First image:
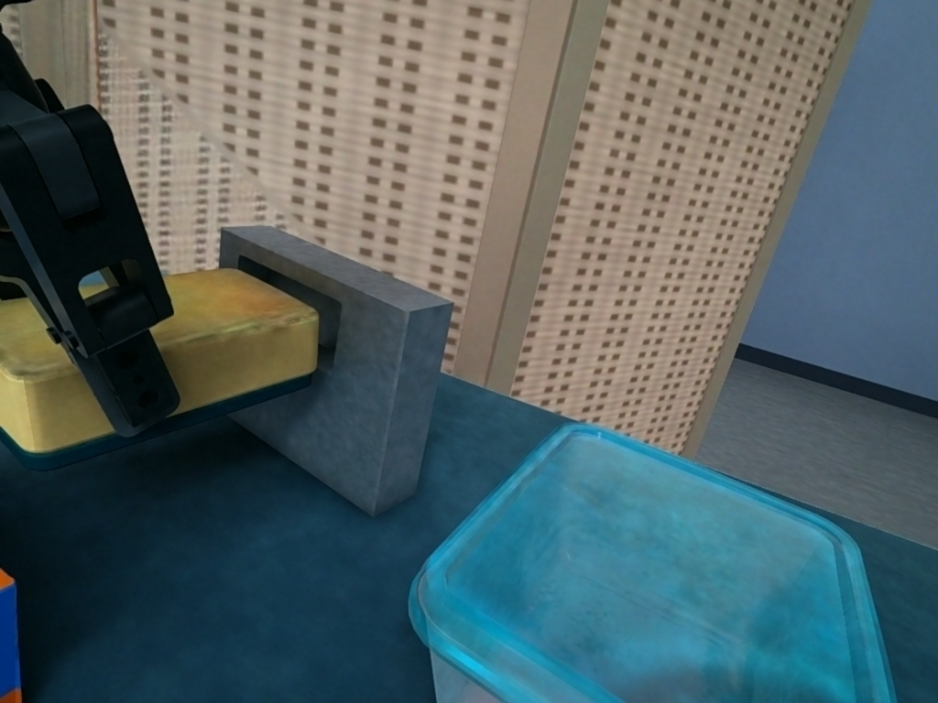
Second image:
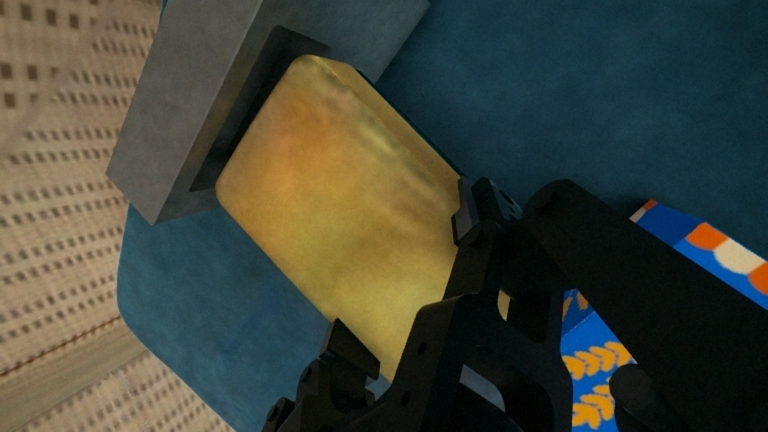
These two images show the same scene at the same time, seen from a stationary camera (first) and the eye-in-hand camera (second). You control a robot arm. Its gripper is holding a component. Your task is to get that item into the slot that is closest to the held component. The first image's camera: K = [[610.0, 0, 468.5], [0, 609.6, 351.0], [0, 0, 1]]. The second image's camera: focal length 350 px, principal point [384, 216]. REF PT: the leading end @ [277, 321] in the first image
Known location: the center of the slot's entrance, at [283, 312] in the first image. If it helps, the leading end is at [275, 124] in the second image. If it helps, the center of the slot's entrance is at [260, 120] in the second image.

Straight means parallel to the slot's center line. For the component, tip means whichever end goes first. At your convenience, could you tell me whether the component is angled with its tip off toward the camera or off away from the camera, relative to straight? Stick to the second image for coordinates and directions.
Toward
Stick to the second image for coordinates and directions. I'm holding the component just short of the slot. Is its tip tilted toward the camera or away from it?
Toward the camera.
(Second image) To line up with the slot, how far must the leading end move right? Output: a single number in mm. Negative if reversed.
-3.0
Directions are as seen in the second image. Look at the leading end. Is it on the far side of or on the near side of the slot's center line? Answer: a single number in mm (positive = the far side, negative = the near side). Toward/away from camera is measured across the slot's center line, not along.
1.9
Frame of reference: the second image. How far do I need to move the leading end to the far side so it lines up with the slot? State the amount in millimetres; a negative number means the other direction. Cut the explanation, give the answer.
-1.9
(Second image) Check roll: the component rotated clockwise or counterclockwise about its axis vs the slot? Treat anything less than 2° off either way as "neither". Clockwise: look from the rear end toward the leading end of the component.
neither
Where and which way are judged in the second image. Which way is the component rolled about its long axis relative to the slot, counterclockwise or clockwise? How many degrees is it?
1° counterclockwise
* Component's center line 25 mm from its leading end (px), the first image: [226, 332]
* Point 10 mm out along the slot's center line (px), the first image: [265, 315]
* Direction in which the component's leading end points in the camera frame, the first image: [0.63, -0.22, 0.75]
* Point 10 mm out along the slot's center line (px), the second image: [278, 137]
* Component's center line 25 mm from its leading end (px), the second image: [320, 170]
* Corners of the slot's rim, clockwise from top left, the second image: [275, 23], [334, 47], [251, 181], [187, 193]
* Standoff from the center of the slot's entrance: 4.5 mm
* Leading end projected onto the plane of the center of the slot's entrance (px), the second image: [268, 116]
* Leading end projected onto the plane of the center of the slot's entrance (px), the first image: [285, 320]
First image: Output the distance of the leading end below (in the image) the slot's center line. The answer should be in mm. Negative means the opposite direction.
3.5
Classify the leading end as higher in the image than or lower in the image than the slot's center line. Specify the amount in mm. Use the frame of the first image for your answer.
3.5 mm lower
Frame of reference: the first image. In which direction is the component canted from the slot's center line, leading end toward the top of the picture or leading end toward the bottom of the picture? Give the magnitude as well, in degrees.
2° up
